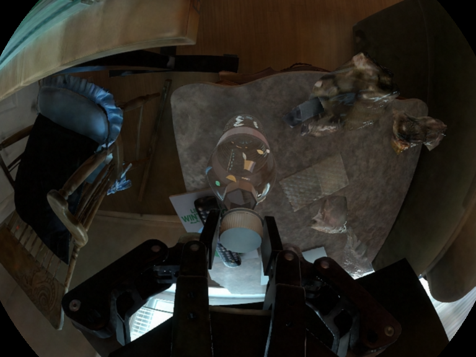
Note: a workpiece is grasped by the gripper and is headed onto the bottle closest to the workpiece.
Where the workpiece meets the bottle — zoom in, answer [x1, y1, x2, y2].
[190, 160, 290, 260]
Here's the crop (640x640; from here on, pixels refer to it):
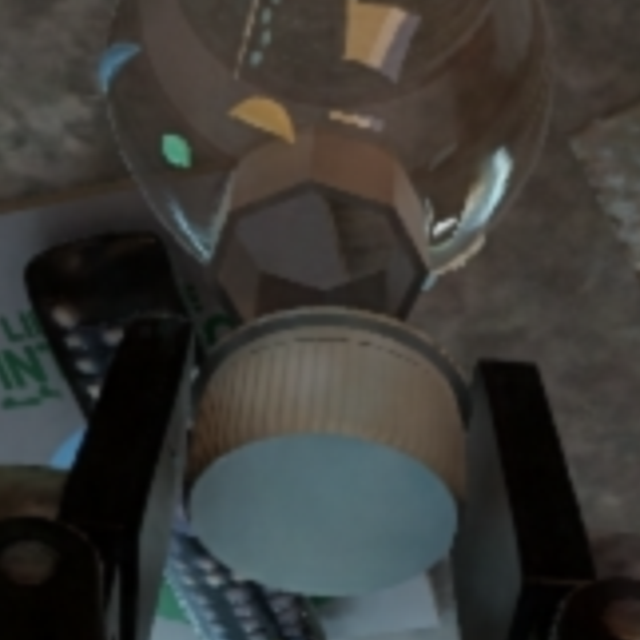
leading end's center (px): (330, 409)
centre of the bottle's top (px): (316, 276)
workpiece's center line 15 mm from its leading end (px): (322, 517)
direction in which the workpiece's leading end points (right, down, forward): [0.07, -0.54, 0.84]
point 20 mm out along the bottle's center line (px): (307, 400)
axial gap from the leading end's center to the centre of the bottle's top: 8.2 mm
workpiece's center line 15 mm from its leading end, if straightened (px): (325, 510)
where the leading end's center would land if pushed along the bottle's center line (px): (332, 360)
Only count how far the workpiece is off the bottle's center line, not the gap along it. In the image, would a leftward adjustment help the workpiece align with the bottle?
Yes
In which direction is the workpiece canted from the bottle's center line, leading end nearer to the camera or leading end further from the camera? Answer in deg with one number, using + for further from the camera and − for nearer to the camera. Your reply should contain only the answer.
-4
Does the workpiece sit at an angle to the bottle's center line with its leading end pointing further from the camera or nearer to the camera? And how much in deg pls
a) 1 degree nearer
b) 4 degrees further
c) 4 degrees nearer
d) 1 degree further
c
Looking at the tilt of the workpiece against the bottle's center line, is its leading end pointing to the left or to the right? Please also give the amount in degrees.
right, 1 degree
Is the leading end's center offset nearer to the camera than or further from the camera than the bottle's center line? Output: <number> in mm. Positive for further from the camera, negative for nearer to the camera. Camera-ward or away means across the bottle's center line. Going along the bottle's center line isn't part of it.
11.9
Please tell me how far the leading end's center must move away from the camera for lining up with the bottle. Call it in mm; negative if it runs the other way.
-11.9
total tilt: 4 degrees
